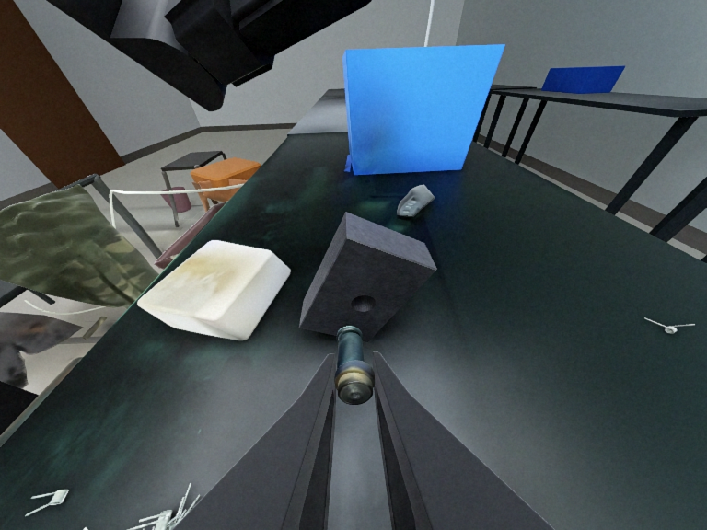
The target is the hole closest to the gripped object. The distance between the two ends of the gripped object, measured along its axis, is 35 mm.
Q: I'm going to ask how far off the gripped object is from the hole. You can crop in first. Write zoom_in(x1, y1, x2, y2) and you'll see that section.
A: zoom_in(250, 260, 460, 470)
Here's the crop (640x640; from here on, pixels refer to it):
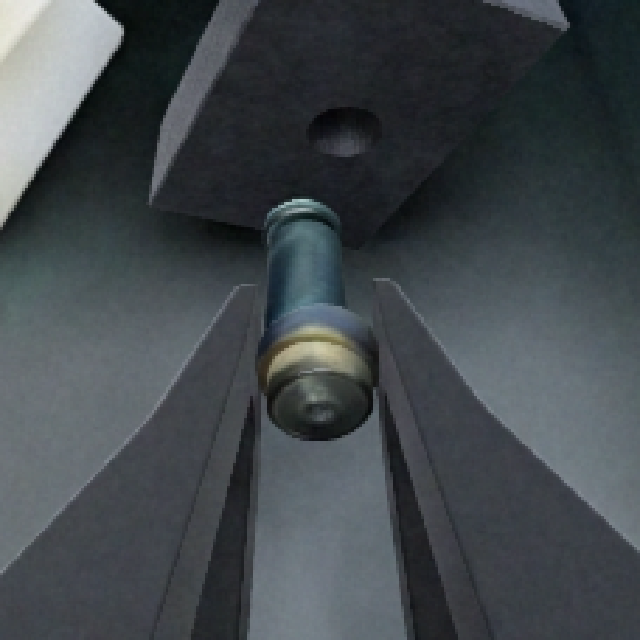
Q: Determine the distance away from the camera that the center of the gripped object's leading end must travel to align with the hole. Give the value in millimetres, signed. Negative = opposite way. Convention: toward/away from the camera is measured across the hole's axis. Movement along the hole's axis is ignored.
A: 0.9
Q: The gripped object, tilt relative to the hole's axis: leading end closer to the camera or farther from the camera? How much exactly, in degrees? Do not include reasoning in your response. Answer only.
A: 16 deg farther
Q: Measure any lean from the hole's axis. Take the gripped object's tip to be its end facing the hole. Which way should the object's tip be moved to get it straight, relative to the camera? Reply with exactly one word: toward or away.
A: toward
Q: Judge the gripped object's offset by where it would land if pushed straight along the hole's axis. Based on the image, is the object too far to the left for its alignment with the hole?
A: Yes
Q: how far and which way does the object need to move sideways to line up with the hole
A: 9.6 mm right
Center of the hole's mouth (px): (344, 132)
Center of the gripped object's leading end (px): (302, 229)
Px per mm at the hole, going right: 4.8
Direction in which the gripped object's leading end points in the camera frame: [-0.04, -0.42, 0.91]
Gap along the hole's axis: 22.2 mm
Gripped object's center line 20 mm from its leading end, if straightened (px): (305, 341)
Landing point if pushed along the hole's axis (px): (299, 132)
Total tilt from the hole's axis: 16 deg
